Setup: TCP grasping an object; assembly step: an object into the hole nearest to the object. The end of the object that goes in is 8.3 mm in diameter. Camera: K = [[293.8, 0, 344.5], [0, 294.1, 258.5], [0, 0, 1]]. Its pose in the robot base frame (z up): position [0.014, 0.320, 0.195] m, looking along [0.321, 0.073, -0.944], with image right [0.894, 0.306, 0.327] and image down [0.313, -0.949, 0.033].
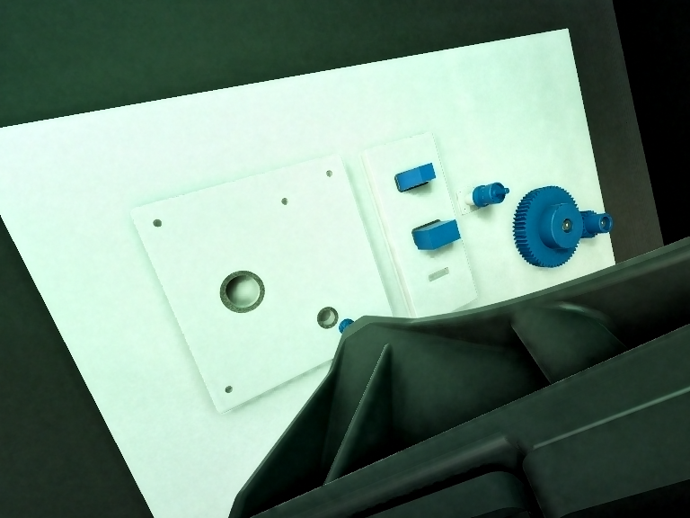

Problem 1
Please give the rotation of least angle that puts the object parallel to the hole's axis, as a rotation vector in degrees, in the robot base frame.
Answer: [-1, 0, 0]

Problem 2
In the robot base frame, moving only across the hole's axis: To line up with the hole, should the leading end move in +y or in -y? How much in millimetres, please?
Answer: 2.4 mm -y

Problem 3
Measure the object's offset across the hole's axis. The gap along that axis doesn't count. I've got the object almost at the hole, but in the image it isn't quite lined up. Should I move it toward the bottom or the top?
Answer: bottom

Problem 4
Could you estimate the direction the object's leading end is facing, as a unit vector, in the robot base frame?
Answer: [0.00, 0.02, -1.00]

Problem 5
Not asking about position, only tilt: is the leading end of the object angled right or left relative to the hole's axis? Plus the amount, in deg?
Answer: Can't tell exactly from this view: somewhere between 25° left and 21° right. I'd look again from closer, or from another side.

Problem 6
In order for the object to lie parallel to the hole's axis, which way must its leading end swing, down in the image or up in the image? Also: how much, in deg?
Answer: Unclear from this view: probably between 13° up and 33° down. A closer look or another angle would help.

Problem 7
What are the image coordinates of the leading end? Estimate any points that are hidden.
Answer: (346, 326)

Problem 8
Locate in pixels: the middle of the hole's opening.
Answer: (327, 317)

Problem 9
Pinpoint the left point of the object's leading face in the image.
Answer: (338, 327)

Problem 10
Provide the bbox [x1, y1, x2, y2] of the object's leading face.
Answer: [338, 318, 354, 335]

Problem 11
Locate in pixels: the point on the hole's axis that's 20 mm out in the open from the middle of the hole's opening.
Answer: (338, 326)

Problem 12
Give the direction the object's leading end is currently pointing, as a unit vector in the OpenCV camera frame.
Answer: [-0.32, -0.05, 0.95]

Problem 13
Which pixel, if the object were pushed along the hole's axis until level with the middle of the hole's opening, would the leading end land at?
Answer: (329, 313)

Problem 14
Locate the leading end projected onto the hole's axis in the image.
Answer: (344, 331)
